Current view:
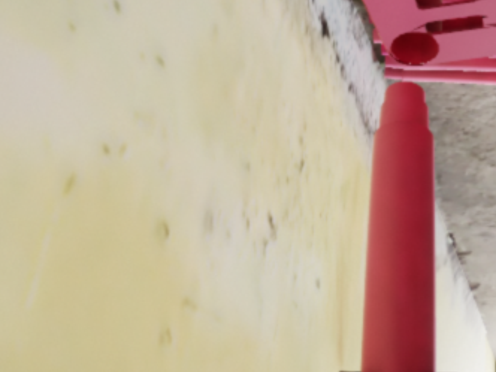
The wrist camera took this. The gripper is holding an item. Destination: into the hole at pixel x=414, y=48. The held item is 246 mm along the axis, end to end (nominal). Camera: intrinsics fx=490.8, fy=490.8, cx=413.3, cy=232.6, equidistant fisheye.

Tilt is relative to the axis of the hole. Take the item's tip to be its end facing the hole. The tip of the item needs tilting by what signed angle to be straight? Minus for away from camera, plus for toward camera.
+5°

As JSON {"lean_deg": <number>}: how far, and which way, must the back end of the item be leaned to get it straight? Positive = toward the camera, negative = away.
{"lean_deg": -5}

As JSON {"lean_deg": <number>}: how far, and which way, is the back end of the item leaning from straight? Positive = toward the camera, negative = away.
{"lean_deg": 5}

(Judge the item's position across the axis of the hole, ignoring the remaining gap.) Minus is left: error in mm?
-3.6 mm

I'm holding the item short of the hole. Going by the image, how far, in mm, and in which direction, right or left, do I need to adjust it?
3.6 mm, right

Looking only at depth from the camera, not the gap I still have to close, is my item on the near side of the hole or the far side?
It's on the far side.
